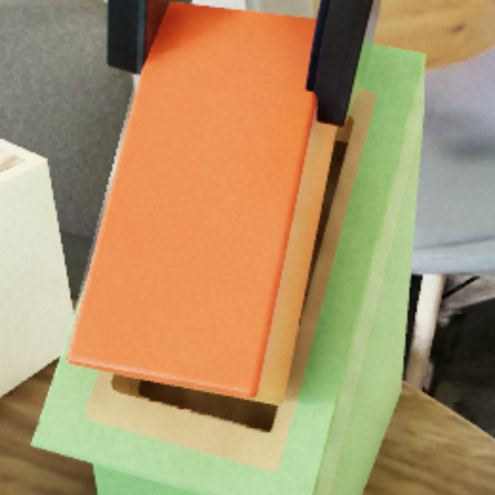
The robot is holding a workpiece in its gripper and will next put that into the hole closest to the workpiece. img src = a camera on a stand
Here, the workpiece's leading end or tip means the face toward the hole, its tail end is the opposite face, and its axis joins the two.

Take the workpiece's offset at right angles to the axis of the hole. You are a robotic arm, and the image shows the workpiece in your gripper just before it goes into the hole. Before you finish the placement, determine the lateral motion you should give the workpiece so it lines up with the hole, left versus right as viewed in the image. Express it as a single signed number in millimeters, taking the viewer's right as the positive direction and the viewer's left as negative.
-0.9 mm
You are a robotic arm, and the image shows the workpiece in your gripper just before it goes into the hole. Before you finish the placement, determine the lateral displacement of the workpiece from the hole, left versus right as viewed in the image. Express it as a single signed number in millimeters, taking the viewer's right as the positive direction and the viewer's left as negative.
+0.9 mm
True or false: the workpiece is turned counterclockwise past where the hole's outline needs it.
True
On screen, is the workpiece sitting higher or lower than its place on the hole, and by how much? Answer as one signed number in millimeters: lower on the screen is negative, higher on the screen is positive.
+3.5 mm
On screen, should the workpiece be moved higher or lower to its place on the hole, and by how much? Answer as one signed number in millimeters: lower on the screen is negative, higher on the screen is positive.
-3.5 mm
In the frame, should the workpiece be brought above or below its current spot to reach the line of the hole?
Below
